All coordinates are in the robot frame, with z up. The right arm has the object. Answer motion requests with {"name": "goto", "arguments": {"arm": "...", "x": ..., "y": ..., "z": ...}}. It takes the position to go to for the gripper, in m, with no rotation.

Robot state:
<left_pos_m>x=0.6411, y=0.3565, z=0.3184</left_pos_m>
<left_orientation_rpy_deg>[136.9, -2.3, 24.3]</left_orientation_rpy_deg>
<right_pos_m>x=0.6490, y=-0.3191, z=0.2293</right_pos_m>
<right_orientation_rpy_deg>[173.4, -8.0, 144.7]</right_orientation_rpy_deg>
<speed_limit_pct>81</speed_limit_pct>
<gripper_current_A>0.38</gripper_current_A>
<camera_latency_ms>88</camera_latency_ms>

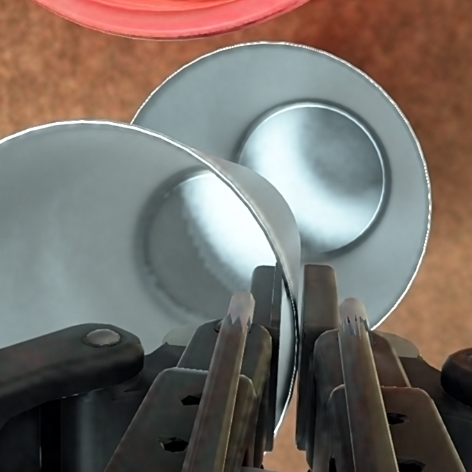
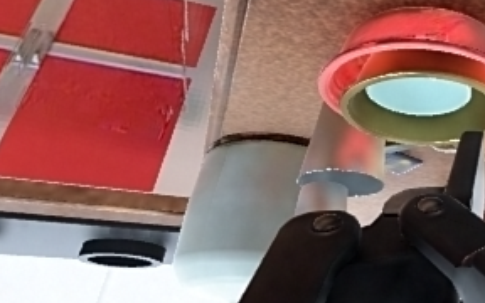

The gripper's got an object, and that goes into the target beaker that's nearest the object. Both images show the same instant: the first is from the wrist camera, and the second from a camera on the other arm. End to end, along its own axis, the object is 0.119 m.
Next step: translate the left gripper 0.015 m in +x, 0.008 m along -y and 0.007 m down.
{"name": "goto", "arguments": {"arm": "left", "x": 0.6561, "y": 0.3485, "z": 0.3114}}

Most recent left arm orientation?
[136.9, -2.3, 24.3]
